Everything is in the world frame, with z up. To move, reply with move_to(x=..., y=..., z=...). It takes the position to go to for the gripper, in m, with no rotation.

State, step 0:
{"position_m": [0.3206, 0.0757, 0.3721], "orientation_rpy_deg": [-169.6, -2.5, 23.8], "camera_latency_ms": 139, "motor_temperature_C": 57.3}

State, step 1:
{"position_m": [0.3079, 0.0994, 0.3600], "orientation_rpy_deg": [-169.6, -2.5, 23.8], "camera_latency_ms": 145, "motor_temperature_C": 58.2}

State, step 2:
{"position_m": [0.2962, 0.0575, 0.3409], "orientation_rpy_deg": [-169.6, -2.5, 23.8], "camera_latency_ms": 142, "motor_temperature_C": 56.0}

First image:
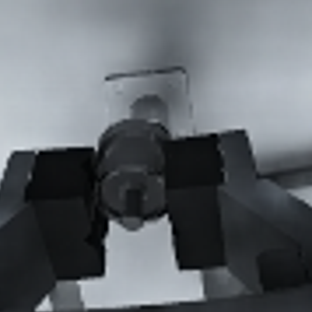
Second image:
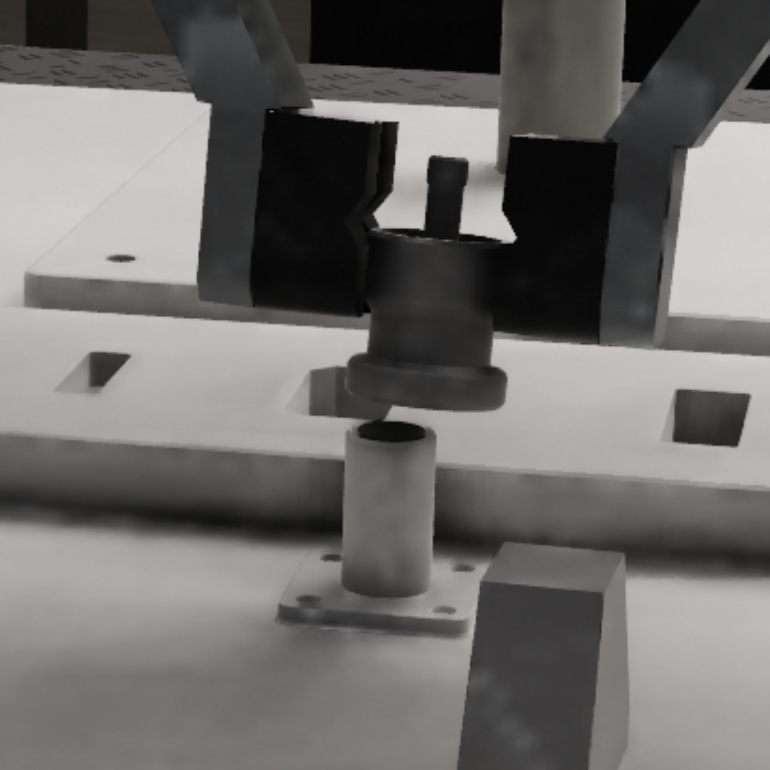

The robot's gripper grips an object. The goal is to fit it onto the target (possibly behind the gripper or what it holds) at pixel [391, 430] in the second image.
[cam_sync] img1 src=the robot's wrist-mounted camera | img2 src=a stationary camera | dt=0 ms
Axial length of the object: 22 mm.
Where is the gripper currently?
[0.2962, 0.0575, 0.3409]
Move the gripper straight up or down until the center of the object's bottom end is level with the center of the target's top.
move_to(x=0.2962, y=0.0575, z=0.3380)
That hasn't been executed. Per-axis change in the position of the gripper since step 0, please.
[-0.0244, -0.0182, -0.0312]
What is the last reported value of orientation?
[-169.6, -2.5, 23.8]
